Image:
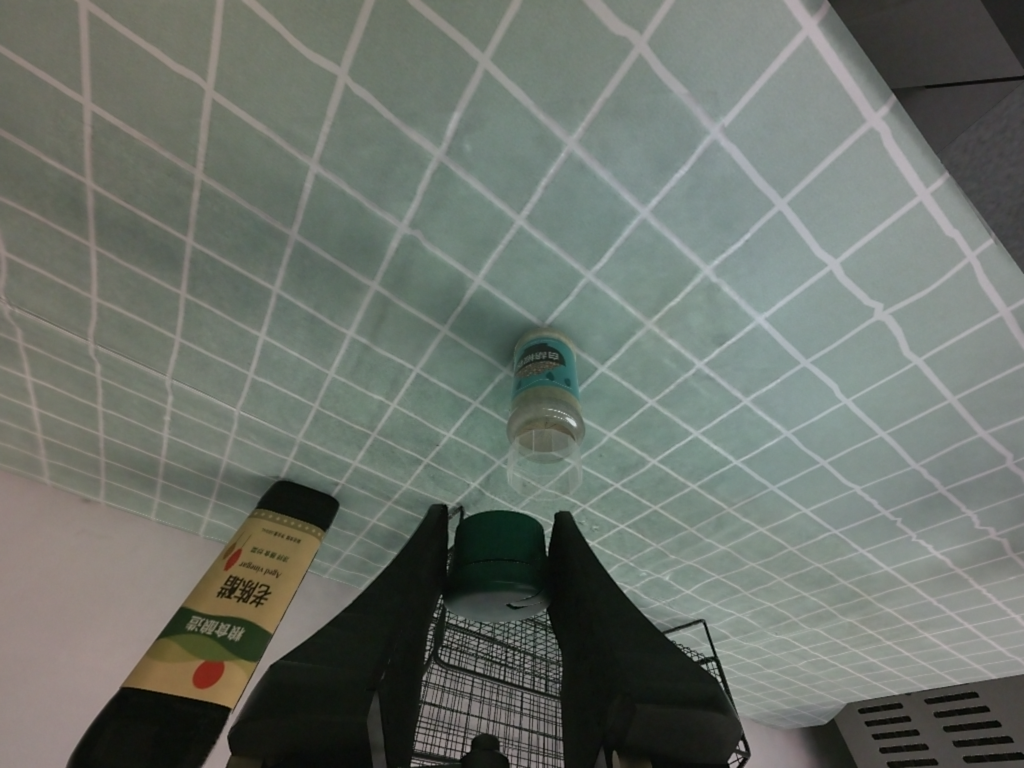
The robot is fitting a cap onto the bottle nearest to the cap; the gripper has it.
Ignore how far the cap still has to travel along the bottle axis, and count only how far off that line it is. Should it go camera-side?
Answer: Yes.
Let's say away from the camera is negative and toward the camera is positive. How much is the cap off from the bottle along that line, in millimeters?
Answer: -6.5 mm
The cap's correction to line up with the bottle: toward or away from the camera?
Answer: Toward
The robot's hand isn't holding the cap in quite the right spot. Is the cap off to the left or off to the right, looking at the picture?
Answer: It's off to the left.
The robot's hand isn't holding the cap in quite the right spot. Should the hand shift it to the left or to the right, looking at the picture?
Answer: It should shift it to the right.
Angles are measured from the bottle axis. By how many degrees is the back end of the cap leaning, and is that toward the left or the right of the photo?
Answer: 5°, toward the right.
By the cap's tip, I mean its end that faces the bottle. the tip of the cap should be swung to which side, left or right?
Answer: right
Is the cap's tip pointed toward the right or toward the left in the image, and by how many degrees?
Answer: Toward the left, 5°
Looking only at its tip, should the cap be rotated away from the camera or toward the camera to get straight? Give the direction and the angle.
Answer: Away from the camera, 4°
